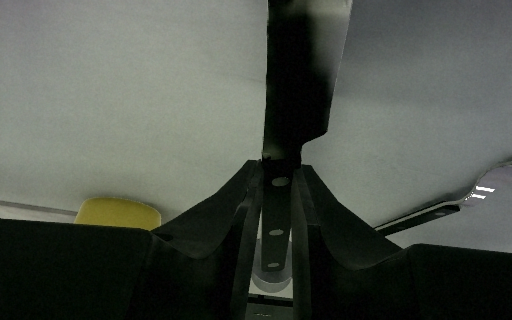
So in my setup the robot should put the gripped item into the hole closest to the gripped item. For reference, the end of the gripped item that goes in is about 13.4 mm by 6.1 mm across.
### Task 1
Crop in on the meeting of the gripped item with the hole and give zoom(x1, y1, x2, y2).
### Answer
zoom(220, 210, 320, 310)
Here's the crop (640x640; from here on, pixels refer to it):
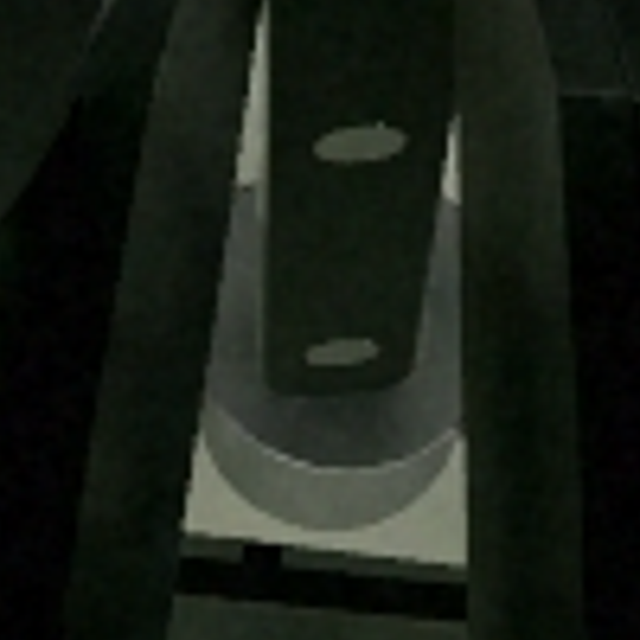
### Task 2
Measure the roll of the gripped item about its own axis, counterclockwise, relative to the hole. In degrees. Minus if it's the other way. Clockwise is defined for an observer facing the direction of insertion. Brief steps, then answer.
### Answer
Across its leading end, its midline runs from (286, 374) to (380, 365)
Matched to the hole, that would run from (286, 365) to (380, 374)
So it's rolled about 11° counterclockwise
Answer: 11
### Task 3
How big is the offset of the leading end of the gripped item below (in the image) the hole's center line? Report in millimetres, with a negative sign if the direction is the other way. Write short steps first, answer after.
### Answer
Leading end at (333, 370), hole at (344, 309)
Gap along the axis ≈ 2.8 mm
Pushed straight in, it lands at (332, 375)
Its miss has a component of 65.5 px down in the image
Scale that way ≈ 11.31 px/mm
Offset = 65.5 / 11.31 = 5.8 mm
Answer: 5.8
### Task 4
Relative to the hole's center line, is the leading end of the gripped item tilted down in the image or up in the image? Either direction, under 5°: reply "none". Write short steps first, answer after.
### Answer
Leading end at (333, 370)
50 mm back along its center line: (352, 154)
If it were straight, that would be at (356, 249)
The difference has a component of 97.5 px up in the image
At about 13.84 px/mm, that's 97.5 / 13.84 = 7.0 mm
Its tail end leans asin(7.0 / 50) = 8° that way, so its leading end points down in the image
Answer: Down
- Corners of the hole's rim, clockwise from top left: (262, 255), (433, 271), (428, 365), (253, 348)
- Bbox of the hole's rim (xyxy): [253, 255, 433, 365]
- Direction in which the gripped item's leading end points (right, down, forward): [0.01, 0.53, 0.85]
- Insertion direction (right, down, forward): [0.00, 0.41, 0.91]
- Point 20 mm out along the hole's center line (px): (353, 263)
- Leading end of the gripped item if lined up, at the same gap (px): (345, 303)
